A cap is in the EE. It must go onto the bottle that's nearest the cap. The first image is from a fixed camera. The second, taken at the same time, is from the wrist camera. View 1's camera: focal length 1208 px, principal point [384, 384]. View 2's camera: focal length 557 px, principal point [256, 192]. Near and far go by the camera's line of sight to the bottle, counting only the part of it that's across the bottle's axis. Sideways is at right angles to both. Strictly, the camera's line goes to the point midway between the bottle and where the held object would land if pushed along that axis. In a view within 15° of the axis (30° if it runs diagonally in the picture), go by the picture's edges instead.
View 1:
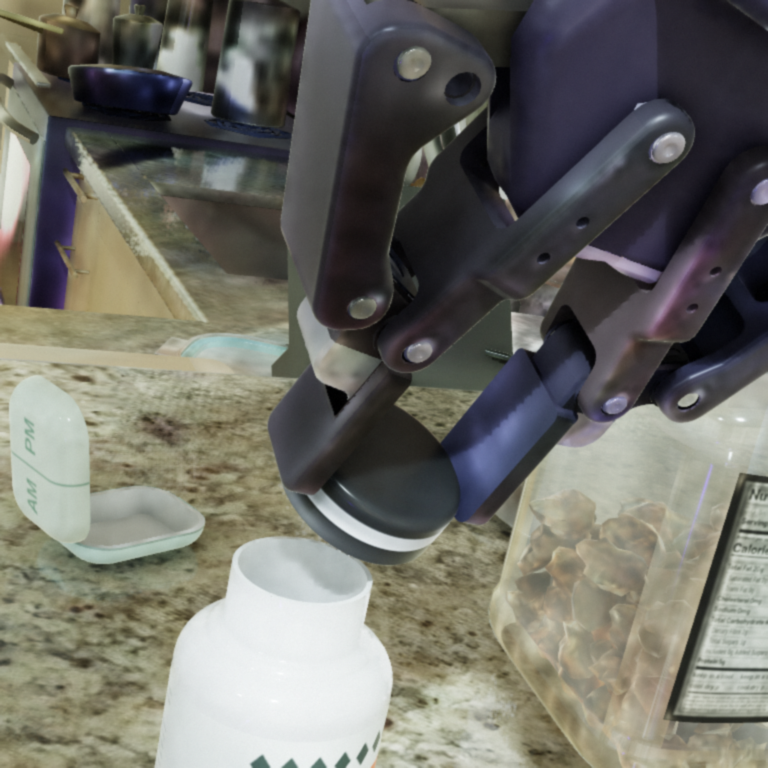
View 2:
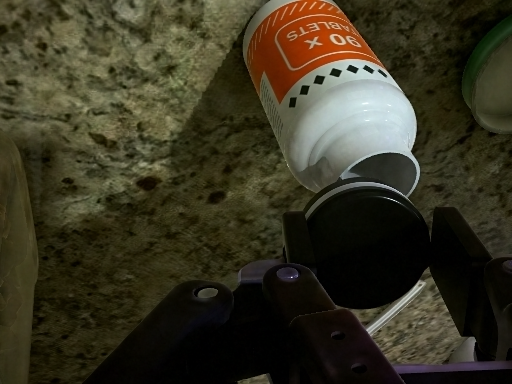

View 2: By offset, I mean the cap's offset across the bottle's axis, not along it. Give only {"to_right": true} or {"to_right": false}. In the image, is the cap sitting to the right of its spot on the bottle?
{"to_right": false}

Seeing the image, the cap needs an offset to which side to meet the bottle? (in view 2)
The right

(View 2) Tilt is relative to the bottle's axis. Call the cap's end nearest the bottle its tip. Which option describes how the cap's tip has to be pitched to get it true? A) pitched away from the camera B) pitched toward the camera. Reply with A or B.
B

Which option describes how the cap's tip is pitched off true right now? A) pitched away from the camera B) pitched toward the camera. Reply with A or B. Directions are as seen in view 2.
A

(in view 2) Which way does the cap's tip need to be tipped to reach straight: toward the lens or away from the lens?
Toward the lens, by 27°.
